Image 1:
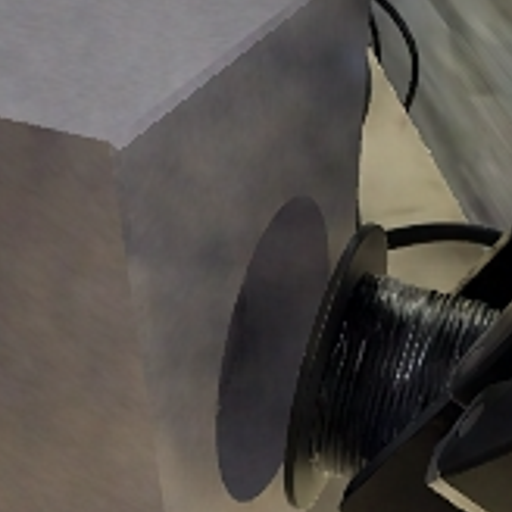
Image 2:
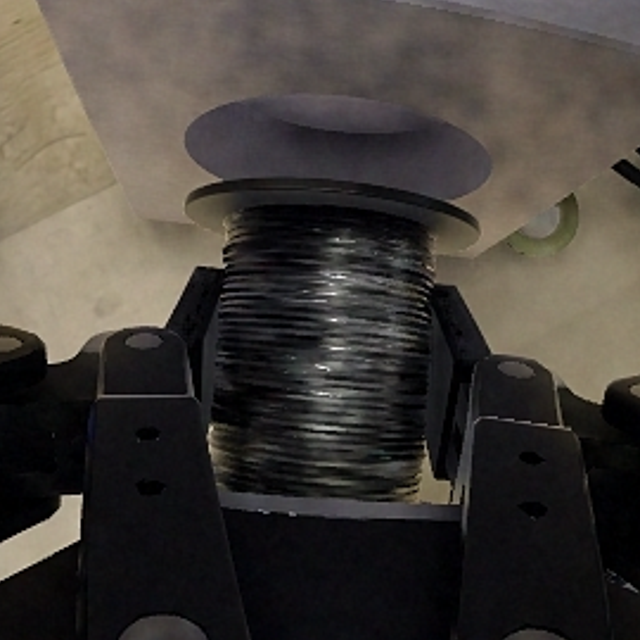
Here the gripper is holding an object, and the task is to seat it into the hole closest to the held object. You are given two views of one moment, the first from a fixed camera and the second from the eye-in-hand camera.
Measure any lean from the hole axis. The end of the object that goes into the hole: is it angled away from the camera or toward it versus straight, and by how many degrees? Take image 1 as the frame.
Toward the camera, 2°

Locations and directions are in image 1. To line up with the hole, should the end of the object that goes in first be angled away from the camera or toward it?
away

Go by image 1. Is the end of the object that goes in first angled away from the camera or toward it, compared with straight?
toward

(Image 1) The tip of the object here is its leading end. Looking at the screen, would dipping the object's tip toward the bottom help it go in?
Yes

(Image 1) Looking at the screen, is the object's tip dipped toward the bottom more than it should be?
No

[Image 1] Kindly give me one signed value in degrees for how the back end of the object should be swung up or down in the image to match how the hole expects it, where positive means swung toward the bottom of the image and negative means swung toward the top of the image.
-2°
